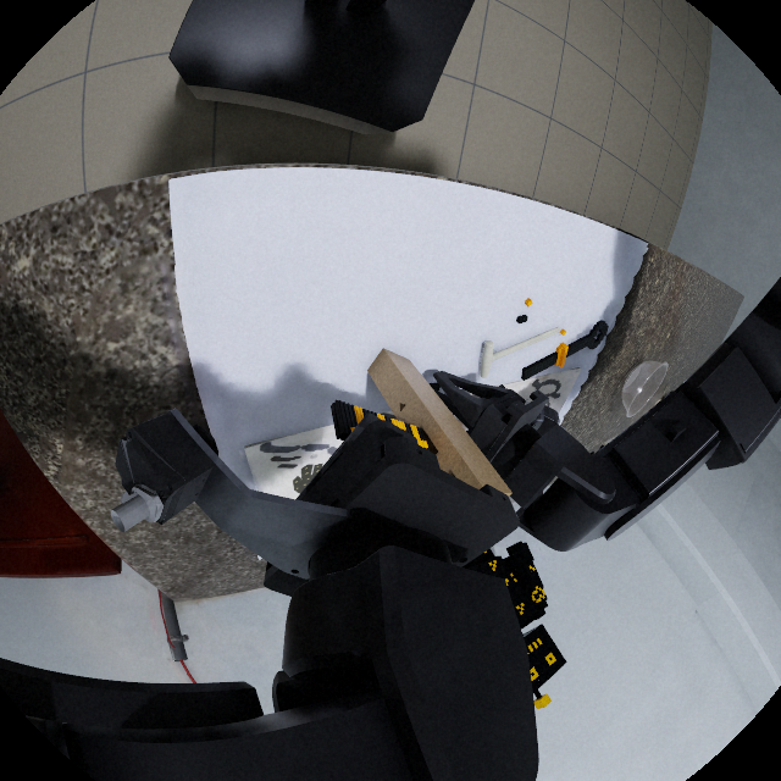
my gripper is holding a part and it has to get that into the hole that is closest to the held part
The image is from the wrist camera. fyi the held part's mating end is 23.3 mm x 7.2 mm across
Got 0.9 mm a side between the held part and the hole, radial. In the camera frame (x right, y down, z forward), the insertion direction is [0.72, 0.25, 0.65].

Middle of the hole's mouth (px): (426, 443)
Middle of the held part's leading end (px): (423, 443)
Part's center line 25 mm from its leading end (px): (399, 437)
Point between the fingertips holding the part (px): (371, 423)
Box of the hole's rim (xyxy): [414, 427, 438, 460]
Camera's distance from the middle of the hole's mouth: 24.4 cm
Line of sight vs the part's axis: 41 degrees
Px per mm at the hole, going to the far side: 1.0
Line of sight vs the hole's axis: 41 degrees
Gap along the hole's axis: 0.29 cm
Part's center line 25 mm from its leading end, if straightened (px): (398, 438)
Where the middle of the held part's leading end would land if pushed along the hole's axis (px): (426, 444)

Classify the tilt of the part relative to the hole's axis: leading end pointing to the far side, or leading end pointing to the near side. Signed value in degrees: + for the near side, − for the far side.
-1

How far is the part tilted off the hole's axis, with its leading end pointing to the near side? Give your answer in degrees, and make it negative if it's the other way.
-1

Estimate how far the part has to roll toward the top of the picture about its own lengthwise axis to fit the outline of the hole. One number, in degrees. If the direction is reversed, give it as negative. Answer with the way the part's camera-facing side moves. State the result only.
13

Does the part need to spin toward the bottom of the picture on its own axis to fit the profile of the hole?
No

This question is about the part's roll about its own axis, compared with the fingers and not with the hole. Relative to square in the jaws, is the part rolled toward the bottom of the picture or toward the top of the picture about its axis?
Down
